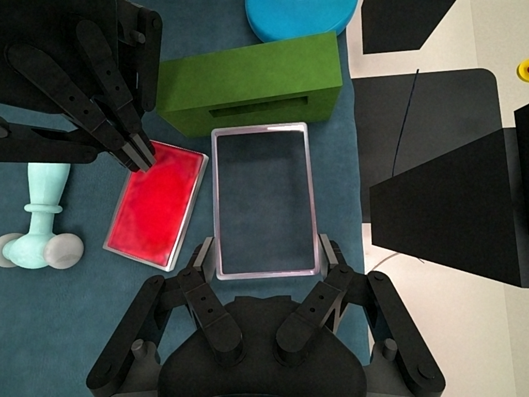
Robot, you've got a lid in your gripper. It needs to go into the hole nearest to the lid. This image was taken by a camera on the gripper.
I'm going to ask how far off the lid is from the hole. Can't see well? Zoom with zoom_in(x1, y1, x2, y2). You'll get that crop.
zoom_in(100, 80, 380, 360)
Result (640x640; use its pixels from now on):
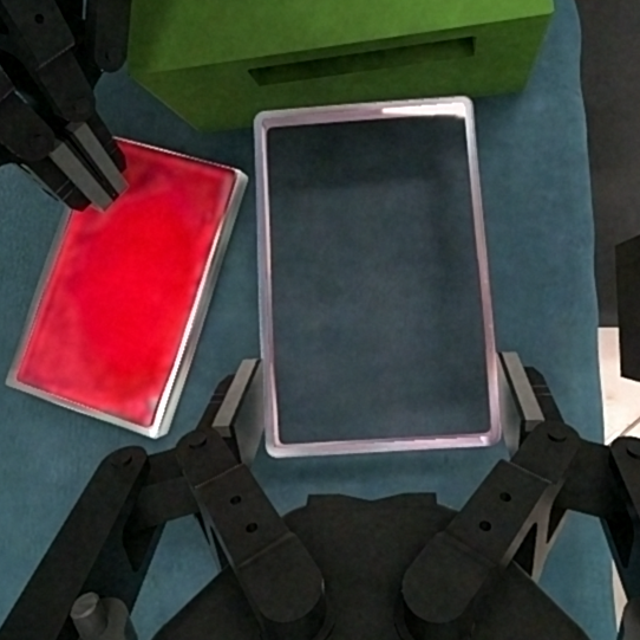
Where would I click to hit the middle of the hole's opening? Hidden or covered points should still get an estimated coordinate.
(361, 62)
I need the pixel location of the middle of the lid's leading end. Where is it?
(362, 108)
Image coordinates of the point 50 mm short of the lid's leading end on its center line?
(370, 237)
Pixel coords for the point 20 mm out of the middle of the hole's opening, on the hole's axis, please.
(365, 114)
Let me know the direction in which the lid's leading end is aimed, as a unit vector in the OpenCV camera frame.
[-0.06, -0.99, 0.11]
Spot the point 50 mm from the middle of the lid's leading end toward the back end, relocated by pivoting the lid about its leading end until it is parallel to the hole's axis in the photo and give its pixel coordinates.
(372, 236)
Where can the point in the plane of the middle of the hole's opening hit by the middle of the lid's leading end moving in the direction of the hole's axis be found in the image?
(360, 76)
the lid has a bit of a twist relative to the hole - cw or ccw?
cw
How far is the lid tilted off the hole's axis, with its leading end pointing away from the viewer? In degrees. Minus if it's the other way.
-0.5
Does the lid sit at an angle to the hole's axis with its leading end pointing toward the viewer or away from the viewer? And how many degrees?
toward, 0.5°
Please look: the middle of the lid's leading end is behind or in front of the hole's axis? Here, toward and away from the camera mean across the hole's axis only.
behind
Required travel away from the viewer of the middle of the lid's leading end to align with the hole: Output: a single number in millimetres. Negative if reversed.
-9.9
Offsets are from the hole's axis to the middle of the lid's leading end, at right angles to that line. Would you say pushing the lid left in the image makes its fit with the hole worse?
Yes
